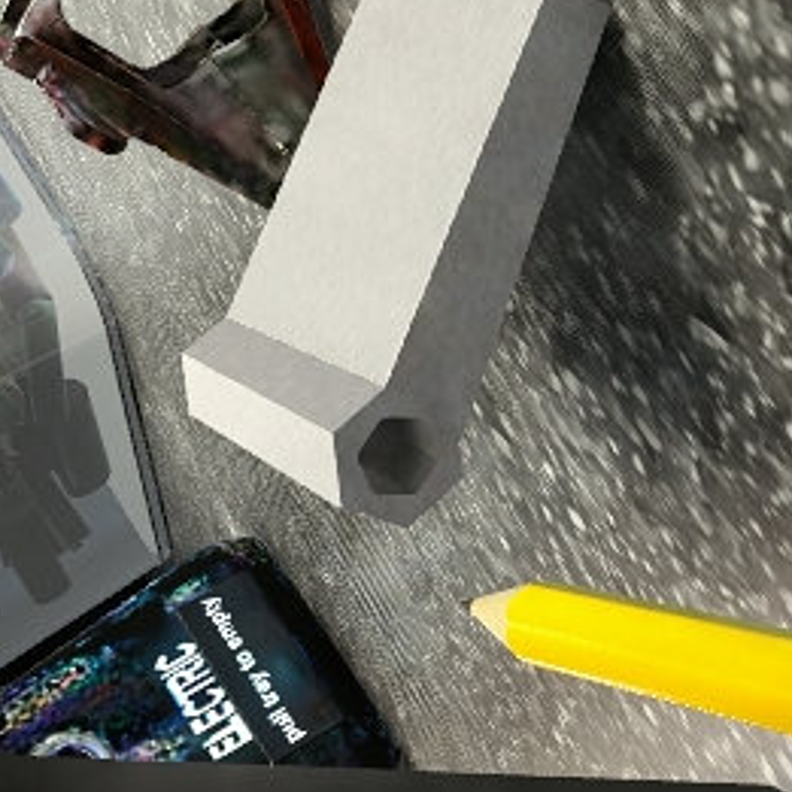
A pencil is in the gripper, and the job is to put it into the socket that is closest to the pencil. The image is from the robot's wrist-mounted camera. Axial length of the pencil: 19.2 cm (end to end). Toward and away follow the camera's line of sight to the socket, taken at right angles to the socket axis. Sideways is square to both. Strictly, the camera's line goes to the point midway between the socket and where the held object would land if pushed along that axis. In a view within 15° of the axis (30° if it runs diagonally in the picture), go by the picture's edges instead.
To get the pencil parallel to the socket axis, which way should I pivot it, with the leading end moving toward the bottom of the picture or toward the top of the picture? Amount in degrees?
Up, 9°

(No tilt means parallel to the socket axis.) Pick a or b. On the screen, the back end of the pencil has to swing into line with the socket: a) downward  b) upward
a

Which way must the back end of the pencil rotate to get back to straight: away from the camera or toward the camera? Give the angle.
Toward the camera, 2°

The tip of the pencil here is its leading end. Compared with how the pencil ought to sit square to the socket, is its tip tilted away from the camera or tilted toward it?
Toward it

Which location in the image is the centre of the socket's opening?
(399, 456)

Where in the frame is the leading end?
(461, 603)

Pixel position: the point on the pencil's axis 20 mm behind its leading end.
(579, 630)

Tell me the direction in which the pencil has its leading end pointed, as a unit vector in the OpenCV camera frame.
[-0.61, 0.07, 0.79]

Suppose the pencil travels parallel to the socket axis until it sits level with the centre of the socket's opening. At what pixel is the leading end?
(369, 543)

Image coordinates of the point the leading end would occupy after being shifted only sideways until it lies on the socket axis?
(494, 505)
